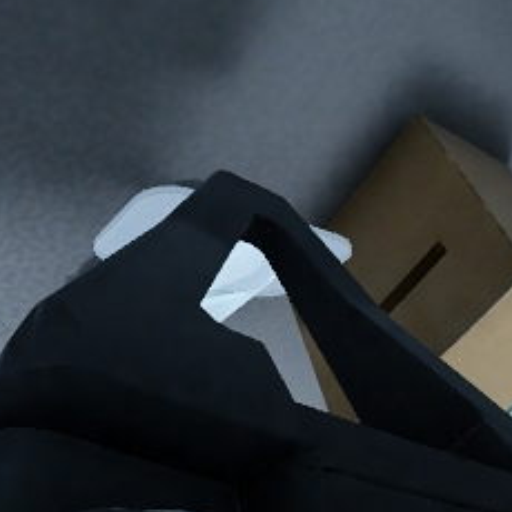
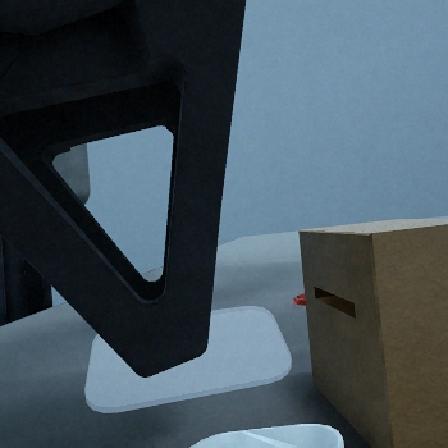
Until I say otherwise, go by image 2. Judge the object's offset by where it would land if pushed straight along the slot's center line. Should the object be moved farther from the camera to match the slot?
Yes
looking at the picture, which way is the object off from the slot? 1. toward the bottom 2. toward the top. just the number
1
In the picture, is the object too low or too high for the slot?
It's too low in the picture.
